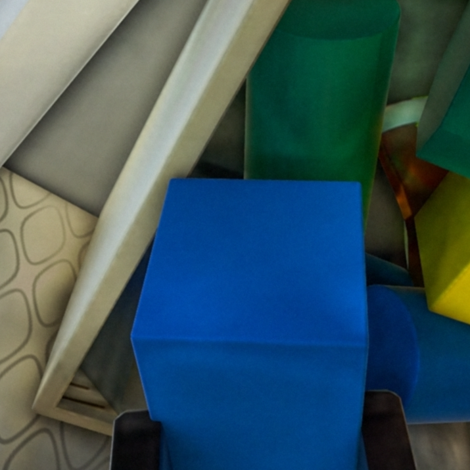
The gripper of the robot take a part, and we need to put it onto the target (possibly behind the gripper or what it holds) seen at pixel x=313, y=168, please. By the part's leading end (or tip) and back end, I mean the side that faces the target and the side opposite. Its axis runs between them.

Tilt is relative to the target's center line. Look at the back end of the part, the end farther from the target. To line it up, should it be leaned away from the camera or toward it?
Toward it
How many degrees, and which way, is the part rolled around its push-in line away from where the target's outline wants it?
4° counterclockwise.
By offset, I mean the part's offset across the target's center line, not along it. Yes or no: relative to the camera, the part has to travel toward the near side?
Yes
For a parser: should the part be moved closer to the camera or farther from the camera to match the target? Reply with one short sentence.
It should be moved closer to the camera.
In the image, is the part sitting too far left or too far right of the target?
Left
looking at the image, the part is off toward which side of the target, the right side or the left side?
the left side
